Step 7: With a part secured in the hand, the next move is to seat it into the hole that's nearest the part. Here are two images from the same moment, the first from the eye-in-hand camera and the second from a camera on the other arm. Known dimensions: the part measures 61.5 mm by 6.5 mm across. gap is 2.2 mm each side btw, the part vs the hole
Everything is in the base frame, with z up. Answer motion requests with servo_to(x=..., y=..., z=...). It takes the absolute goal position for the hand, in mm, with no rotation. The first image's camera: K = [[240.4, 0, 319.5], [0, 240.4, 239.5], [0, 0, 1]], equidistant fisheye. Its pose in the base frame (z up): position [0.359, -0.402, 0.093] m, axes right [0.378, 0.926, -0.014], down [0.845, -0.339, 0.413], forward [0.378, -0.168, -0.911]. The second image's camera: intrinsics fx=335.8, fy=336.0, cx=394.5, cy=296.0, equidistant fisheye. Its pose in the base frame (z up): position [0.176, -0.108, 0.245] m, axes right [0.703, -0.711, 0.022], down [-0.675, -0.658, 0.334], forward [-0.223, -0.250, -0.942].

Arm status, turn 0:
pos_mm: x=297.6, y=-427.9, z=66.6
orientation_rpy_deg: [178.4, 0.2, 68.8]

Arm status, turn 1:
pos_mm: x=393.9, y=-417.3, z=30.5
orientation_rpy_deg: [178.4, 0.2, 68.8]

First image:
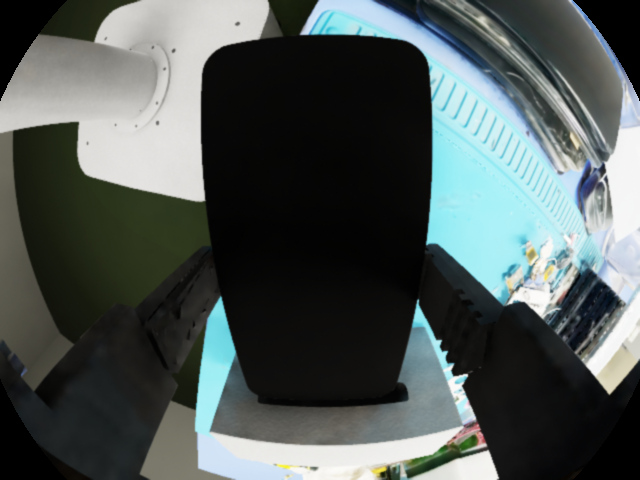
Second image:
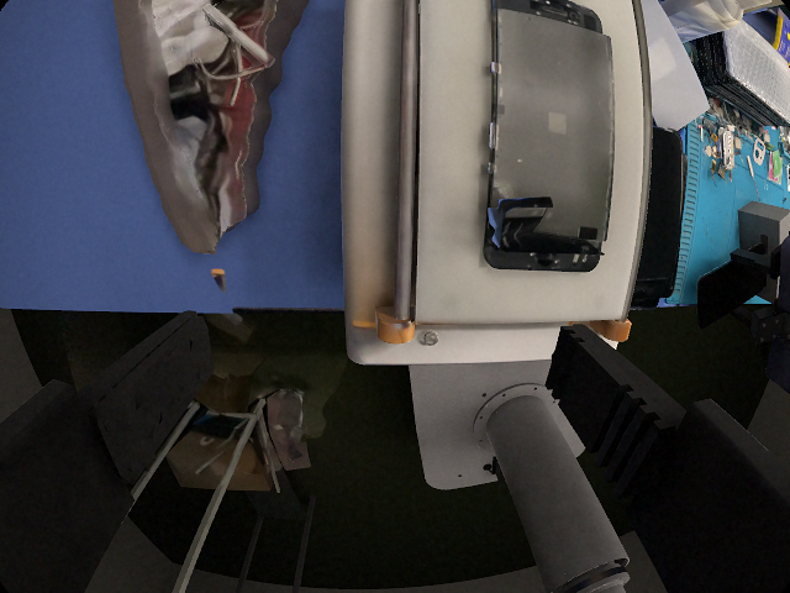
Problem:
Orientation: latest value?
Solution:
[178.4, 0.2, 68.8]
